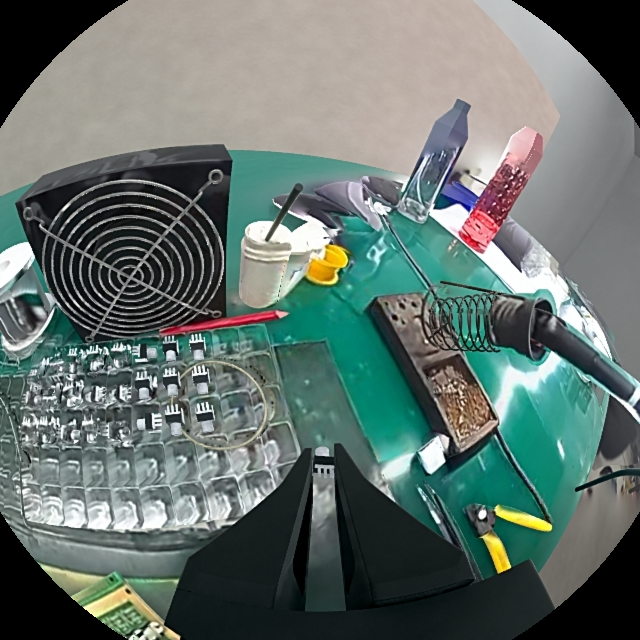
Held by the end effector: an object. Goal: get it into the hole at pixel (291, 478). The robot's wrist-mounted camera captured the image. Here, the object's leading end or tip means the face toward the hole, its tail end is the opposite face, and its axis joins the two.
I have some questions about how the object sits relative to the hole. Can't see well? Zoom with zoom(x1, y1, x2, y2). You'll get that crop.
zoom(260, 420, 370, 530)
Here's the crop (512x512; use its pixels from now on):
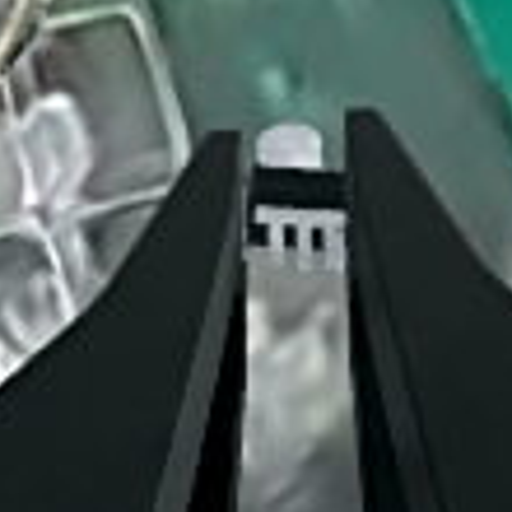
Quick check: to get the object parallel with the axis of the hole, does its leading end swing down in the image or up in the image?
Up
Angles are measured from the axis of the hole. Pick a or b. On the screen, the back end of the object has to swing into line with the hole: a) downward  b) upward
a
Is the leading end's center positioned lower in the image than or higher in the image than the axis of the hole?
Higher
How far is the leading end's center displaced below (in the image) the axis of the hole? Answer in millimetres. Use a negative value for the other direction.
-3
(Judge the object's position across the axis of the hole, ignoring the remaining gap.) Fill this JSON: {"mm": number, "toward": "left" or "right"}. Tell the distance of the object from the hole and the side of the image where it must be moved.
{"mm": 9, "toward": "left"}
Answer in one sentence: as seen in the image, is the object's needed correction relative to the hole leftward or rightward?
Its needed correction is leftward.
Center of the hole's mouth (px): (147, 273)
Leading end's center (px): (280, 227)
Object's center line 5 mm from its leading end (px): (292, 208)
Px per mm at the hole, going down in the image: 8.0
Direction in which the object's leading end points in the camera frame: [-0.22, 0.82, 0.53]
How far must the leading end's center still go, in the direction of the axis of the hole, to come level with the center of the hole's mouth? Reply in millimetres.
Unclear from nearly end-on: roughly 16 to 32 mm. A side view would settle it.
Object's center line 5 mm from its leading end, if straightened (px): (294, 221)
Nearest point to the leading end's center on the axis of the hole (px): (189, 253)
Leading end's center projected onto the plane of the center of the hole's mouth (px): (224, 253)
